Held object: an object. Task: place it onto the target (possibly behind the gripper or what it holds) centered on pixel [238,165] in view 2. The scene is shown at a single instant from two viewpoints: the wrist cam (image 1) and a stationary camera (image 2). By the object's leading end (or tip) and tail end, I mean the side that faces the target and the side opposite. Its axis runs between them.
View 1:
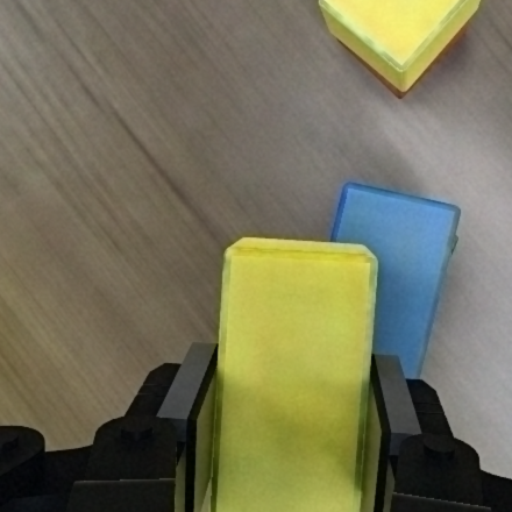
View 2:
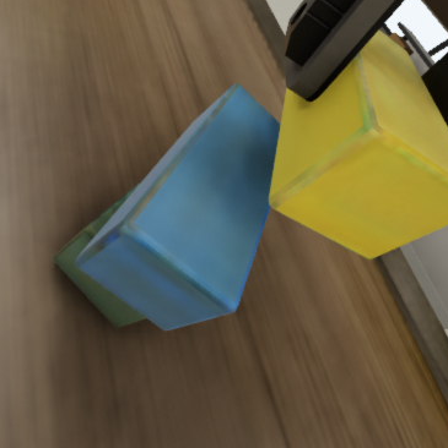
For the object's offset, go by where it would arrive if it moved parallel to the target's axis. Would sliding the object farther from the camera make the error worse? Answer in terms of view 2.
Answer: Yes
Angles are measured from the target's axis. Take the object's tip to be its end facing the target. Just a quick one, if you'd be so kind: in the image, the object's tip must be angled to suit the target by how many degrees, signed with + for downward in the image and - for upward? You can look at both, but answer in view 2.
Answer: -7°
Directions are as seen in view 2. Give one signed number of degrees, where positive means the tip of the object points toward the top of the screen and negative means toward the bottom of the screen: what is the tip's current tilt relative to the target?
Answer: -7
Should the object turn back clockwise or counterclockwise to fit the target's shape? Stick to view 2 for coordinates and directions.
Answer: clockwise
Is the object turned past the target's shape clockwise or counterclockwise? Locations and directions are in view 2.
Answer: counterclockwise
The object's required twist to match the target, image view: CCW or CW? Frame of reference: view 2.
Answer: CW
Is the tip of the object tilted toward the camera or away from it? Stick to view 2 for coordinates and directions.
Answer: away
